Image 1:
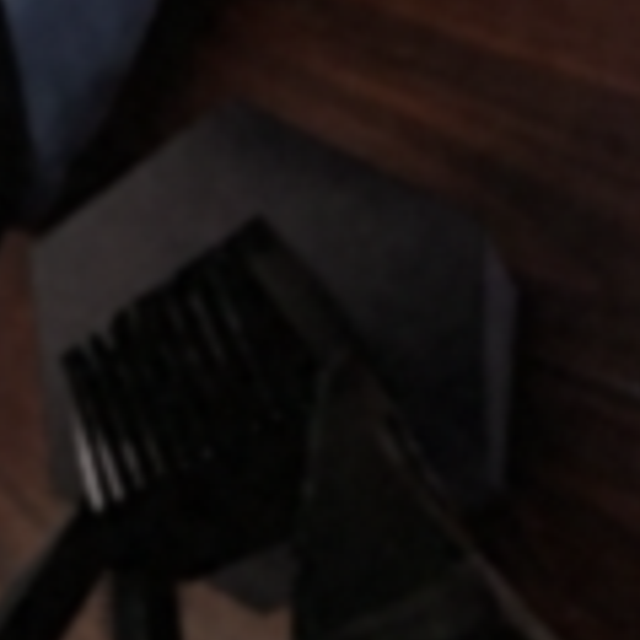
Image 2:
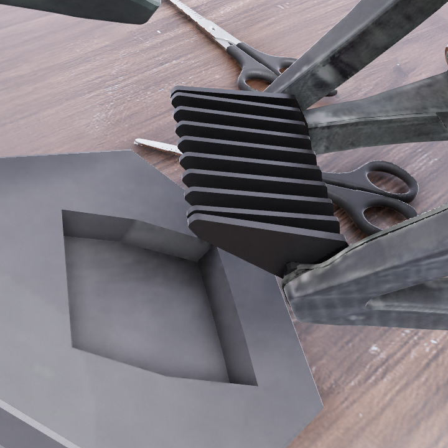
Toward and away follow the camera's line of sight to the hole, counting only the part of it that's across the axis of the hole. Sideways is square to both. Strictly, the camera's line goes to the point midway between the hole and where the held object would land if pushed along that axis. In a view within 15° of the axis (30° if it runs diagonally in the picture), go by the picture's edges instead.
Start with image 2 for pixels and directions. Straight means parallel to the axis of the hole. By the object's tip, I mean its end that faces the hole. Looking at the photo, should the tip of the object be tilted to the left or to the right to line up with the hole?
To the right.
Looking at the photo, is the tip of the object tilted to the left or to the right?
To the left.
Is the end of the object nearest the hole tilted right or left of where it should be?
left
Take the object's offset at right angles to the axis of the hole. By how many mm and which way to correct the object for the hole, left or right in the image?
2.1 mm left
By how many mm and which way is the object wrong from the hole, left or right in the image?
2.1 mm right
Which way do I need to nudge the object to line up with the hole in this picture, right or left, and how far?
Left, 2.1 mm
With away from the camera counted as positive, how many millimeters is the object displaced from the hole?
4.4 mm
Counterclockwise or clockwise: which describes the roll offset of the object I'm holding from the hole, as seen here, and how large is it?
Clockwise, 3°.
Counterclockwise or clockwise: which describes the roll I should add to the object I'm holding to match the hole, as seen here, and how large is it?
Counterclockwise, 3°.
